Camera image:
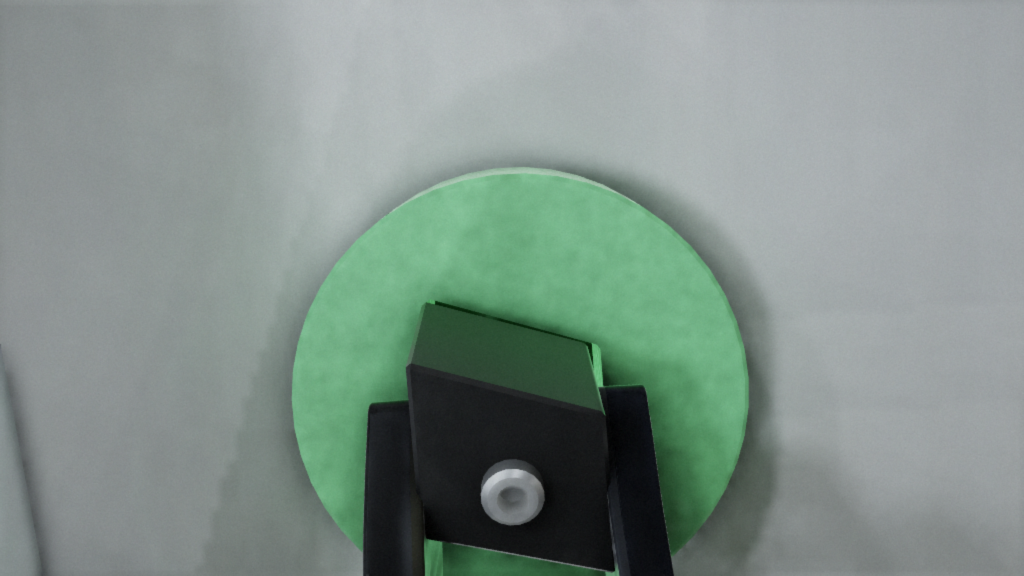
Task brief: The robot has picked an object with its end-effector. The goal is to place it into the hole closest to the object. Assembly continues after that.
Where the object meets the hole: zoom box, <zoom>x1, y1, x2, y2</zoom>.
<zoom>270, 126, 720, 576</zoom>
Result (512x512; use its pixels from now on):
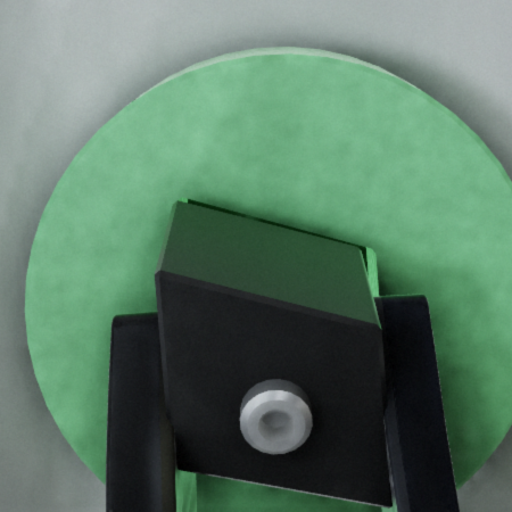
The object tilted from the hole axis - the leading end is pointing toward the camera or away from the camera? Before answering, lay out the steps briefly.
If it were straight, the object would be seen about 17° from end-on
It's seen about 24° from end-on
Its rear end leans 24 - 17 = 7° away from the camera, so its leading end points toward the camera
=> Toward
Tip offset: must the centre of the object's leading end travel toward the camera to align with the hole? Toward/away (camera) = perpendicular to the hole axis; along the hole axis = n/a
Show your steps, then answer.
Leading end at [276, 304], hole at [285, 316]
Gap along the axis ≈ 2.6 mm
Pushed straight in, it lands at [276, 298]
Its miss has a component of 18.2 px toward the camera
Scale that way ≈ 6.99 px/mm
Offset = 18.2 / 6.99 = 2.6 mm
=> No
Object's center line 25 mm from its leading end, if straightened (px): [277, 371]
